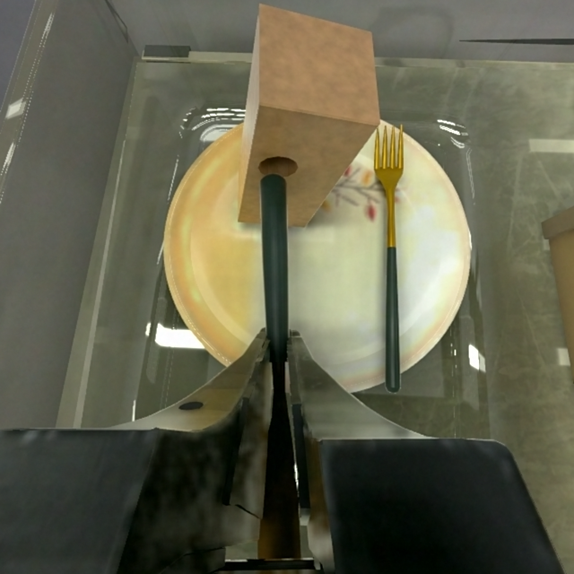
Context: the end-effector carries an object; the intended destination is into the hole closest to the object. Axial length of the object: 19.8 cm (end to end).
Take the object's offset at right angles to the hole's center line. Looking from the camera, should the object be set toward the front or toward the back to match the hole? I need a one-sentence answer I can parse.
It should be set toward the front.

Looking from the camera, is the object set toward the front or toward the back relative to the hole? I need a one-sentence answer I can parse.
It is set toward the back.

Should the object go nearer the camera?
Yes

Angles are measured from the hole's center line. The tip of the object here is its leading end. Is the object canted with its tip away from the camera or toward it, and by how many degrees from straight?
Tip away from the camera, 2°

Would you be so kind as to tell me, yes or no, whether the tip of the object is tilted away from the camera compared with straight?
Yes

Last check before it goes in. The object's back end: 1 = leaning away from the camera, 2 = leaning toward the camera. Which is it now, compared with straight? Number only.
2

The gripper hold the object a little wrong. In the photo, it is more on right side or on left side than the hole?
Left side

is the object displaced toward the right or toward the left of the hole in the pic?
toward the left
